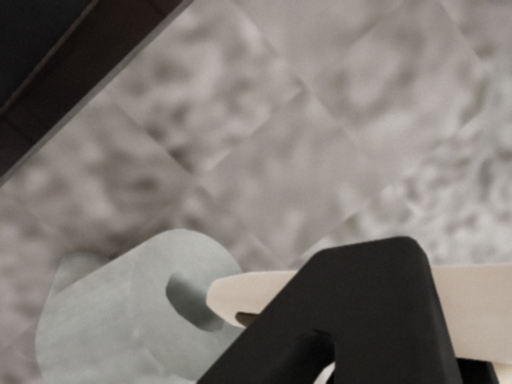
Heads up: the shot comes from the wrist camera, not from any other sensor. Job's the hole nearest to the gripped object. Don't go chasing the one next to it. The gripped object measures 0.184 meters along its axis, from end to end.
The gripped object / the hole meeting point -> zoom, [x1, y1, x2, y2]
[100, 210, 270, 380]
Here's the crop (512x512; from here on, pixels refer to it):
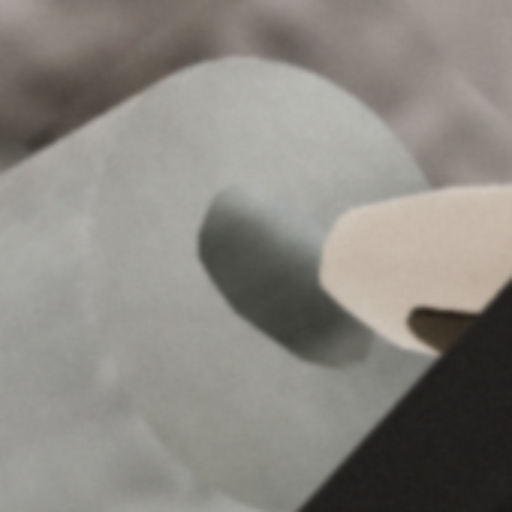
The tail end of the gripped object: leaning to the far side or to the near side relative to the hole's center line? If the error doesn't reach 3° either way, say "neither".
near side
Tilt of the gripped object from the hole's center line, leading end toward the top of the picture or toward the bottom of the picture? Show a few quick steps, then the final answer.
Leading end at [348, 278]
10 mm back along its center line: [471, 282]
If it were straight, that would be at [467, 230]
The difference has a component of 49.7 px toward the bottom of the picture
At about 19.45 px/mm, that's 49.7 / 19.45 = 2.6 mm
Its tail end leans asin(2.6 / 10) = 15° that way, so its leading end points toward the top of the picture
Final answer: up
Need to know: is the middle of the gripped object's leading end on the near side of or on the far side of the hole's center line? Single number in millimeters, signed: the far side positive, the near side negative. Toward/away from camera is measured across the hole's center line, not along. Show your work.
Leading end at [348, 278], hole at [292, 277]
Gap along the axis ≈ 7.1 mm
Pushed straight in, it lands at [273, 308]
Its miss has a component of 28.9 px to the near side
Scale that way ≈ 13.21 px/mm
Offset = 28.9 / 13.21 = 2.2 mm
Final answer: -2.2
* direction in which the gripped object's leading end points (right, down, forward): [-0.69, 0.11, 0.72]
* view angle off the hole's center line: 40°
